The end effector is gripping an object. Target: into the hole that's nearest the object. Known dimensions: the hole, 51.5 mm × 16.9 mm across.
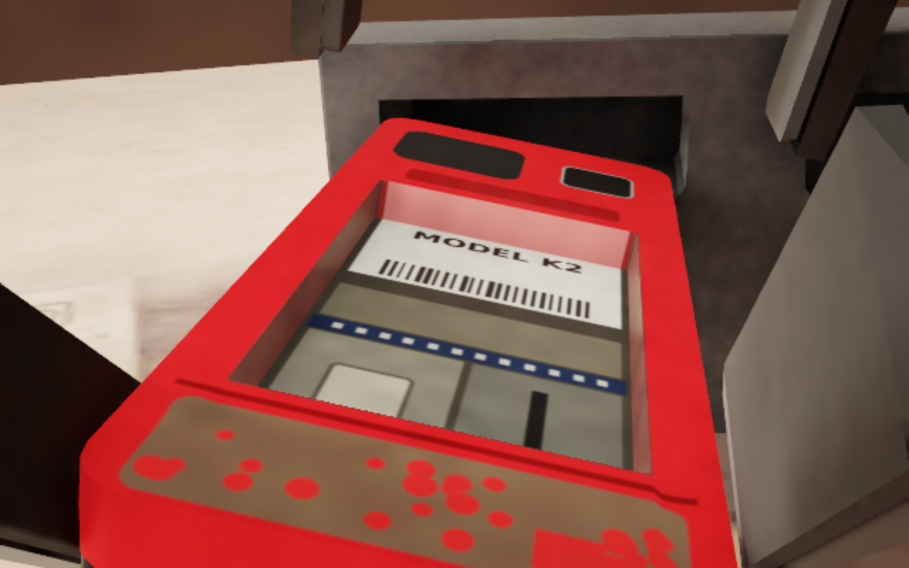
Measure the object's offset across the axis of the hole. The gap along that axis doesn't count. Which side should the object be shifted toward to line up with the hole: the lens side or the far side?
the lens side
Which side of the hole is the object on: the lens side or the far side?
the far side
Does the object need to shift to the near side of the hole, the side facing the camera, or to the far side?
near
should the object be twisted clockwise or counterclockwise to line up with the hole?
counterclockwise
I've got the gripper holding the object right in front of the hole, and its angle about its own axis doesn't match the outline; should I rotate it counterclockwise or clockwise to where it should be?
Rotate it 12° counterclockwise.
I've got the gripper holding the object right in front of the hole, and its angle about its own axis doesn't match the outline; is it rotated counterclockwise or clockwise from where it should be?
It's rotated 12° clockwise from where it should be.
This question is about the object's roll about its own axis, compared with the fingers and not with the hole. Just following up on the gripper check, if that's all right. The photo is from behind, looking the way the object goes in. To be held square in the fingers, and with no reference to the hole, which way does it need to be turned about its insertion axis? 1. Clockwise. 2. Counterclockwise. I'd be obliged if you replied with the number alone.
2
